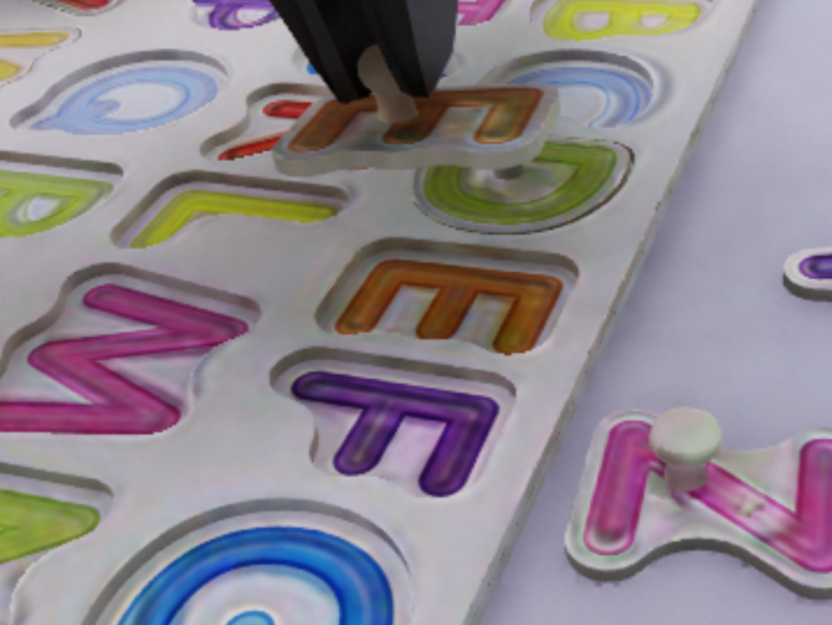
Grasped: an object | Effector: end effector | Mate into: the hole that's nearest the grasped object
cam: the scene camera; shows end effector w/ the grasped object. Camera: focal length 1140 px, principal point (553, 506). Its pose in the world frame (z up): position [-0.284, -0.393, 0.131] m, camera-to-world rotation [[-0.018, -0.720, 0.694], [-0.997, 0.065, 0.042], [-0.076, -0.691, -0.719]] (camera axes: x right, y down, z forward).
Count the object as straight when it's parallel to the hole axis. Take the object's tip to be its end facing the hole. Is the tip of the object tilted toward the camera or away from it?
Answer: toward

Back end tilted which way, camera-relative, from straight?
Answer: Away from the camera.

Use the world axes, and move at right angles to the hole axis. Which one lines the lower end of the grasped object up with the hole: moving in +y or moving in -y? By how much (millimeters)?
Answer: 0 mm

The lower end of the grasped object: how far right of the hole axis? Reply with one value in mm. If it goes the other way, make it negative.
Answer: 0

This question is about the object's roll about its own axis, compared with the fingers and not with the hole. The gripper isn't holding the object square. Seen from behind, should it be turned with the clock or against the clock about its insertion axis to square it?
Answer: It should be turned with the clock.

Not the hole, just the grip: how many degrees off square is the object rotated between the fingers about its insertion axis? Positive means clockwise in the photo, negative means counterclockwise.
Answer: -12°

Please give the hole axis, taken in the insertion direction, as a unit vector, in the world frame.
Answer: [0.00, 0.00, -1.00]

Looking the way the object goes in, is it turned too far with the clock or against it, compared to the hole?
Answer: Against it

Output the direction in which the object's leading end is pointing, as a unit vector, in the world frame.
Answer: [-0.13, -0.03, -0.99]
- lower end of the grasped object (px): (420, 137)
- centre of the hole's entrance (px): (447, 291)
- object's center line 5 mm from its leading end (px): (415, 107)
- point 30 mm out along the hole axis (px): (422, 144)
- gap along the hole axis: 31 mm
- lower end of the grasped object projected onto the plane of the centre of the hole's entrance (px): (447, 291)
